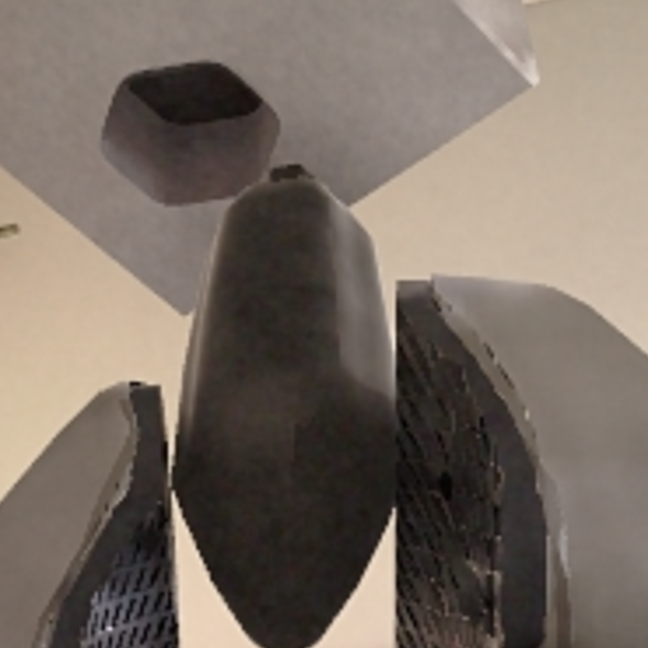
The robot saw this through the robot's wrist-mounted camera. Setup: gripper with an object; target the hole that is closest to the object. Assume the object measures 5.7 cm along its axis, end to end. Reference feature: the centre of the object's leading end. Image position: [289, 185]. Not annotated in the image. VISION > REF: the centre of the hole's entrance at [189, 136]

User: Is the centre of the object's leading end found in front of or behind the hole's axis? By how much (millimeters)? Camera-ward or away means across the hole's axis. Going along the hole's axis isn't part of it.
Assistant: Behind, 2 mm

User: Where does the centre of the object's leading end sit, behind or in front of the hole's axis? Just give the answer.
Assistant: Behind
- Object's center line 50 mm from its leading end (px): [286, 569]
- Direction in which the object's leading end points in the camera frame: [0.04, -0.60, 0.80]
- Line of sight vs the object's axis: 37°
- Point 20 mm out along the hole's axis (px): [175, 259]
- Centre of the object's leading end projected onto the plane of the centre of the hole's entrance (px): [290, 160]
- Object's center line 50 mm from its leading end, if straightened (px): [282, 575]
